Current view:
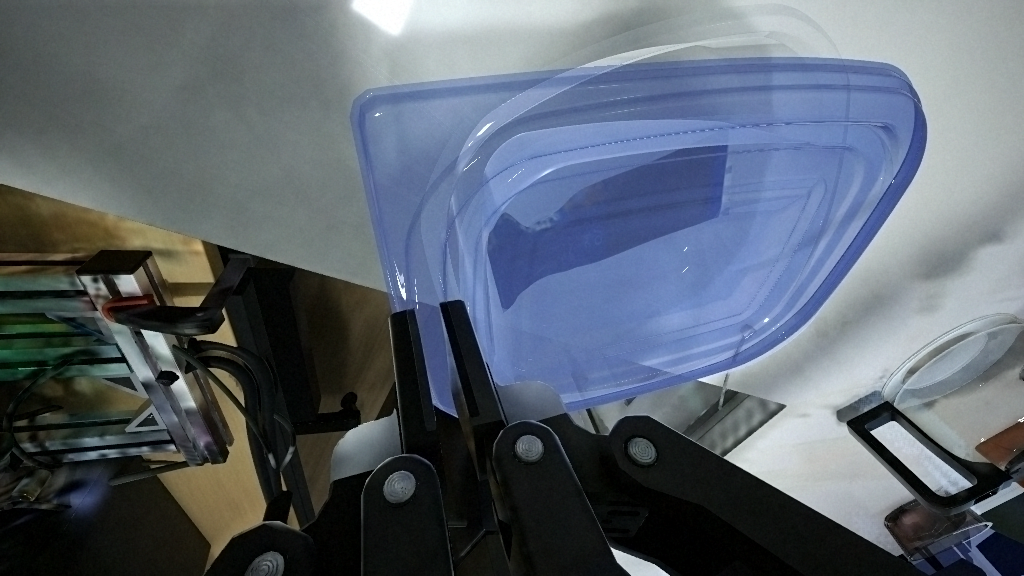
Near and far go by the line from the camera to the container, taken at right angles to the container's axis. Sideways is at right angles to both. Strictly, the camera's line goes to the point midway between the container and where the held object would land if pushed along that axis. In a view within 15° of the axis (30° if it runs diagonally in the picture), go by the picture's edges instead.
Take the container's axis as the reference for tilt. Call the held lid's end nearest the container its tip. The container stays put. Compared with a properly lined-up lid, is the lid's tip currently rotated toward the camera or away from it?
The tip is rotated 6° toward the camera.
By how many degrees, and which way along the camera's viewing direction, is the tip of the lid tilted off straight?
6° toward the camera
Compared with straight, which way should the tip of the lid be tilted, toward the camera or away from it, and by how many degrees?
Away from the camera, 6°
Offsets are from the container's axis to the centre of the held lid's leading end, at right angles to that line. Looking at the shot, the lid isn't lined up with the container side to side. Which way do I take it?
Right
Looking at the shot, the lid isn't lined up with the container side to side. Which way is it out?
Left
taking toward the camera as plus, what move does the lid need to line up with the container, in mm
-21.7 mm
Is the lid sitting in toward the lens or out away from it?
in
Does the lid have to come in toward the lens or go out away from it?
out
